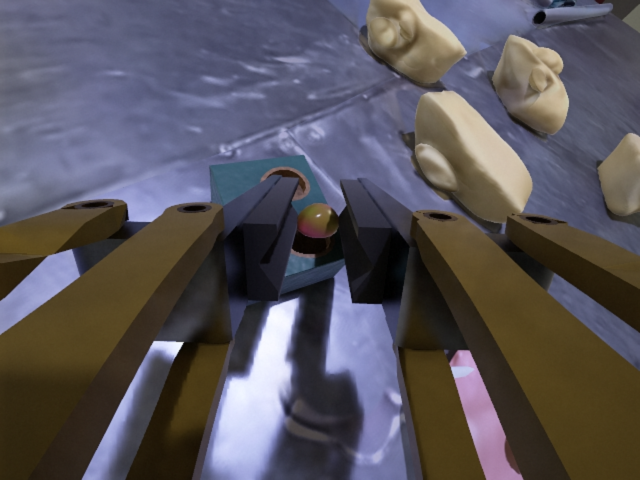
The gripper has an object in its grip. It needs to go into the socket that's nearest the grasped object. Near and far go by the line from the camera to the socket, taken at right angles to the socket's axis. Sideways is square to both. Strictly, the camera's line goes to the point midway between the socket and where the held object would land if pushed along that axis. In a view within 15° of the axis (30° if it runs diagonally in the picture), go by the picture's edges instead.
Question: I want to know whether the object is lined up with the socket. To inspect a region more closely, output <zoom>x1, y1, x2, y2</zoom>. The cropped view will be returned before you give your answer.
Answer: <zoom>270, 190, 370, 290</zoom>
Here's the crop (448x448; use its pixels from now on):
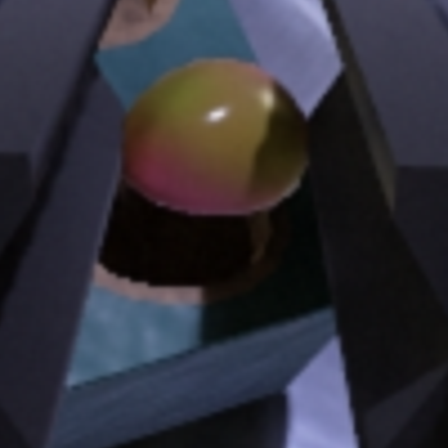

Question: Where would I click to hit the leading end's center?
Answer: (207,154)

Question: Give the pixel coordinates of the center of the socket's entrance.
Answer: (174,216)

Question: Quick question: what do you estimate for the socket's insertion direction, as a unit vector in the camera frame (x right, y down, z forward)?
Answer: [-0.29, 0.45, 0.84]

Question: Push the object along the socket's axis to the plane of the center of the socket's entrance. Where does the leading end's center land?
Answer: (184,196)

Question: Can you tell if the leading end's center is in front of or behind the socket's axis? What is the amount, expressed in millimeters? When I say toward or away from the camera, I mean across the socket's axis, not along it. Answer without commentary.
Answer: 2.8 mm behind

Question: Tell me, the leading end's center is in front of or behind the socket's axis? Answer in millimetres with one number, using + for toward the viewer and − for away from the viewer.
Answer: -2.8

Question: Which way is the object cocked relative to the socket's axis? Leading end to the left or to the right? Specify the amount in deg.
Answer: 1° right
